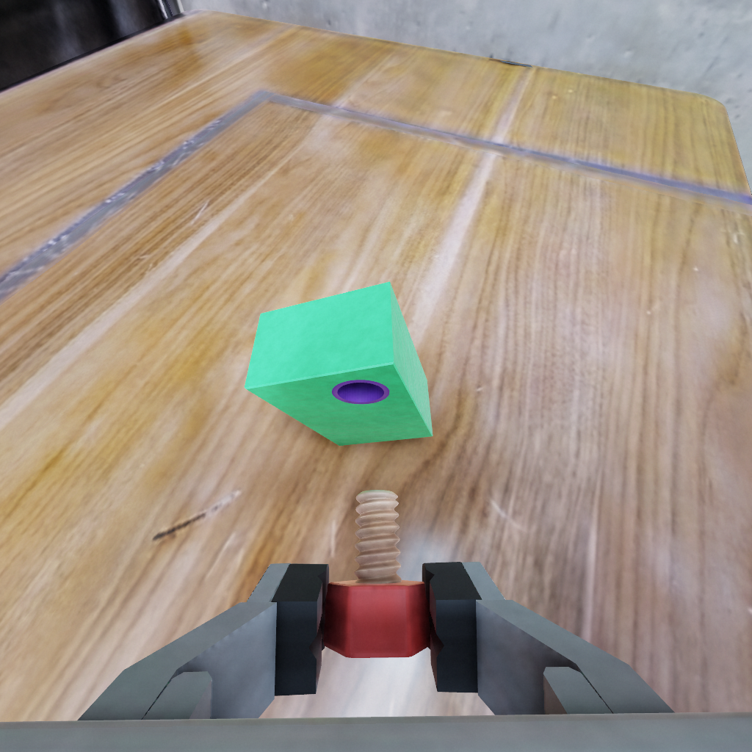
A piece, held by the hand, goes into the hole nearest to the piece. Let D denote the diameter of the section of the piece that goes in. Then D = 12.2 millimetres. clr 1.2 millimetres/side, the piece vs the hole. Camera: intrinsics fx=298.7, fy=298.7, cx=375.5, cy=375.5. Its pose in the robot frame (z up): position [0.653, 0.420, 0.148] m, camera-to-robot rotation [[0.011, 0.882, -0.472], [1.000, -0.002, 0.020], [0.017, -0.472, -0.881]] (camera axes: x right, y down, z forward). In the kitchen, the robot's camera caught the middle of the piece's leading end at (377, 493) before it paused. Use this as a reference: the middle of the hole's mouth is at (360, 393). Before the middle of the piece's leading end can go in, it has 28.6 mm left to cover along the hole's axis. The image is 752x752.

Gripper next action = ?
Swing the piece's rear end 4° away from the viewer, pivoting on its leading end. Shift the piece 4.9 mm to the left and 7.8 mm toward the viewer. Then slide it straight in.
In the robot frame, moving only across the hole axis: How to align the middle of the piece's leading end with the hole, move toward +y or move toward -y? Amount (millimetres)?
-y, 4.9 mm
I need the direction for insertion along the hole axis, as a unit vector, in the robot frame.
[-1.00, 0.00, 0.00]
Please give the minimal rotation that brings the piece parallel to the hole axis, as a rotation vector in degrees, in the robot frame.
[0, 4, 0]
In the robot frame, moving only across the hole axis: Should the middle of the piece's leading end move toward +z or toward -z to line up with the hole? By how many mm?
+z, 7.9 mm
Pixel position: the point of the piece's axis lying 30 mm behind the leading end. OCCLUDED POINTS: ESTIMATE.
(377, 625)
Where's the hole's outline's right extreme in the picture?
(384, 393)
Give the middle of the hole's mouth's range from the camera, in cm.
9.4 cm
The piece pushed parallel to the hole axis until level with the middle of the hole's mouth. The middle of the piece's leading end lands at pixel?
(375, 402)
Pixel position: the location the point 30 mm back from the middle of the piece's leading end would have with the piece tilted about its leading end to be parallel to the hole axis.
(378, 624)
